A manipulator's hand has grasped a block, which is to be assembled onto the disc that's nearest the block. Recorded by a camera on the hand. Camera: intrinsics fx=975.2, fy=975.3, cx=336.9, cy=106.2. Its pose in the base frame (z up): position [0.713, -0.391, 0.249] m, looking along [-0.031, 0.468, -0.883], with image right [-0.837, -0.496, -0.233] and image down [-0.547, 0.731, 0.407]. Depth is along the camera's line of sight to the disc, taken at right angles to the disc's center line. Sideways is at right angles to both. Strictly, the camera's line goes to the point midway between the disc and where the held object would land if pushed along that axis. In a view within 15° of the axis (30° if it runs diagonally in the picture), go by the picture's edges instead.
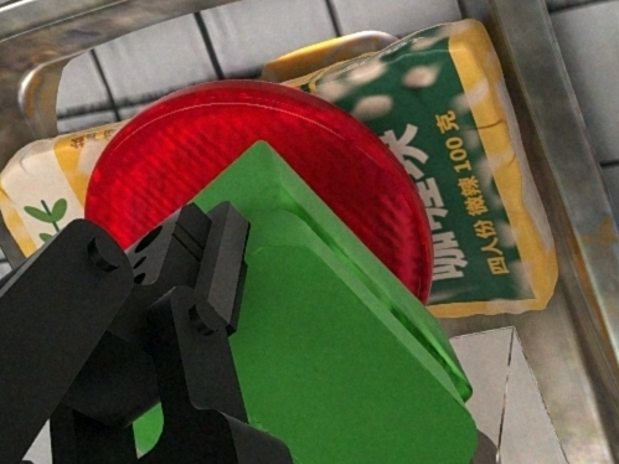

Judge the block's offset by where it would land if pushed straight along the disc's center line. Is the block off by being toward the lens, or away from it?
Toward the lens, 12.7 mm.
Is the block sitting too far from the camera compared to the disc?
No
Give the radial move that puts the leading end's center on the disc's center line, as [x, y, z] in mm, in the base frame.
[8.2, 13.5, 0.0]
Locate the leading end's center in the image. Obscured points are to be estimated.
(253, 321)
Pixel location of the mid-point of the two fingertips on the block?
(313, 361)
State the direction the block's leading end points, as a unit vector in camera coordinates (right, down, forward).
[-0.17, -0.21, 0.96]
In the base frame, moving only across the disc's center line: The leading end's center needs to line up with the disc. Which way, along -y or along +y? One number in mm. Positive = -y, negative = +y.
-13.5
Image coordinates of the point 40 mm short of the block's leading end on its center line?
(270, 409)
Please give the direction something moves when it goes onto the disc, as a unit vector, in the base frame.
[0.00, 0.00, -1.00]
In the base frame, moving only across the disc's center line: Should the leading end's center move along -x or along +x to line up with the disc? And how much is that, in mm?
+x, 8.2 mm
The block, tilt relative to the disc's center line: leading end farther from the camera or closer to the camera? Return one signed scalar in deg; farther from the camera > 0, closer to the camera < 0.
22
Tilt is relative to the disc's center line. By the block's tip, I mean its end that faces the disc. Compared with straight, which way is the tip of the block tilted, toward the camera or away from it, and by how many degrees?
Away from the camera, 22°
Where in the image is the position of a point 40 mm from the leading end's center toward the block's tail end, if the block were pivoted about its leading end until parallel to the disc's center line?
(190, 444)
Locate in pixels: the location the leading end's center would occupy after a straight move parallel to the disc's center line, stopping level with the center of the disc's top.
(294, 241)
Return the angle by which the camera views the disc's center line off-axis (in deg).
38 degrees
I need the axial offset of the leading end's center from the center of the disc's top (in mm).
35.3 mm
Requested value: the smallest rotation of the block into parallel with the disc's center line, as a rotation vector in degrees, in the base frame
[-23, 13, 0]
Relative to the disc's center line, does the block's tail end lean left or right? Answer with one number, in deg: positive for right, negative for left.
15
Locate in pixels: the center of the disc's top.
(245, 258)
